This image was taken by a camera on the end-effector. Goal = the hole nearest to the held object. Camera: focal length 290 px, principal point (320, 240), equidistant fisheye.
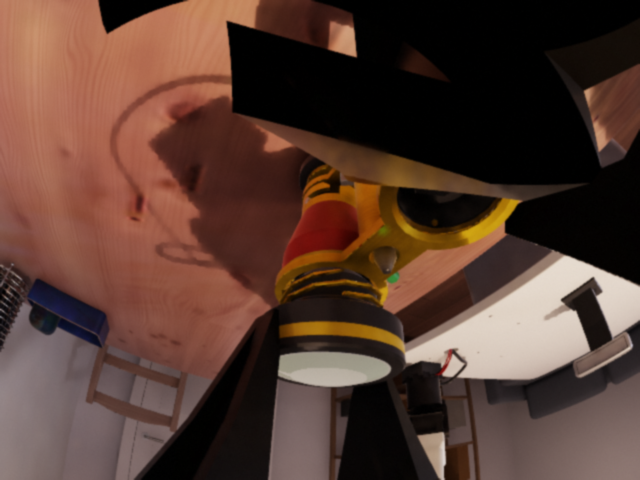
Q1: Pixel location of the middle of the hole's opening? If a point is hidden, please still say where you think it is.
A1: (331, 296)
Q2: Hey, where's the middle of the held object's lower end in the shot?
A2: (331, 286)
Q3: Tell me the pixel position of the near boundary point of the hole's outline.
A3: (331, 269)
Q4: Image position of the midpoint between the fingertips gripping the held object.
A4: (323, 340)
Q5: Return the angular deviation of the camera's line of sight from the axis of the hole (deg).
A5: 59°
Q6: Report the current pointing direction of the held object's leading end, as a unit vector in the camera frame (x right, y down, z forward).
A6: [0.05, -0.74, 0.67]
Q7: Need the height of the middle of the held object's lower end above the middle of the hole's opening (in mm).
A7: 8.1 mm
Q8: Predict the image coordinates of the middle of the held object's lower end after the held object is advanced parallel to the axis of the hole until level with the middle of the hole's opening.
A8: (332, 270)
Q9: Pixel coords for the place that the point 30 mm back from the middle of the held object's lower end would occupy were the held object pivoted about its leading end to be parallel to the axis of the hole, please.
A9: (331, 358)
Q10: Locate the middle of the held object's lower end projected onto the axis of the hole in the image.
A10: (331, 311)
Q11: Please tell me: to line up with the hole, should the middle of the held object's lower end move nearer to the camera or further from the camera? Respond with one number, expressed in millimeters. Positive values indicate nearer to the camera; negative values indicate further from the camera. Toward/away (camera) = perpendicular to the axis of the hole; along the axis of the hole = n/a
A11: -21.1
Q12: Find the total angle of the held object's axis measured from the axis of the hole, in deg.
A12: 1°
